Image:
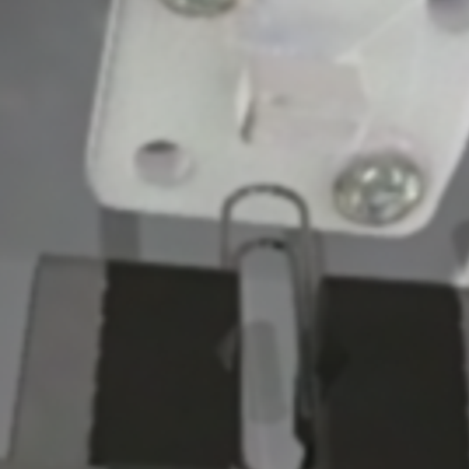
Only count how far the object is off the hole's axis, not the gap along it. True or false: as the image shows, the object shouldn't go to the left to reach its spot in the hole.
True

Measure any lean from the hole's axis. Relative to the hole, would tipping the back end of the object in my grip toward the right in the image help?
Yes

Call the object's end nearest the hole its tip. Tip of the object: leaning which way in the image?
Right

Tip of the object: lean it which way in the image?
Left

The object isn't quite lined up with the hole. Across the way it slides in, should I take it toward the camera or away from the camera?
away

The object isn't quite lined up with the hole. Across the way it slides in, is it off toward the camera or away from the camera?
toward

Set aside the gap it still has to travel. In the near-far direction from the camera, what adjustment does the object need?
Move it farther from the camera.

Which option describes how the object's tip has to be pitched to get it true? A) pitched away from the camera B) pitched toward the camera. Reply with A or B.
B

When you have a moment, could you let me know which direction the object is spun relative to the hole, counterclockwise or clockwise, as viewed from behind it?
Counterclockwise

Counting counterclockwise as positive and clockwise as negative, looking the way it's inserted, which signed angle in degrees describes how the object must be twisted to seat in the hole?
-12°

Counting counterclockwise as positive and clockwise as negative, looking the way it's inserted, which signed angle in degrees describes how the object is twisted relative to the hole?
12°

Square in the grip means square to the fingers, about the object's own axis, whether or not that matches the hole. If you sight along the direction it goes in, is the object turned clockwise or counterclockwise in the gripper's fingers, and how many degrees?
Counterclockwise, 6 degrees

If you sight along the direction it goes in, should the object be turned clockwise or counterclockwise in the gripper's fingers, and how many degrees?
Clockwise, 6 degrees

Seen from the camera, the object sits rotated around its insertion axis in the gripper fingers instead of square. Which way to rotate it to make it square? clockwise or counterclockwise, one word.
clockwise
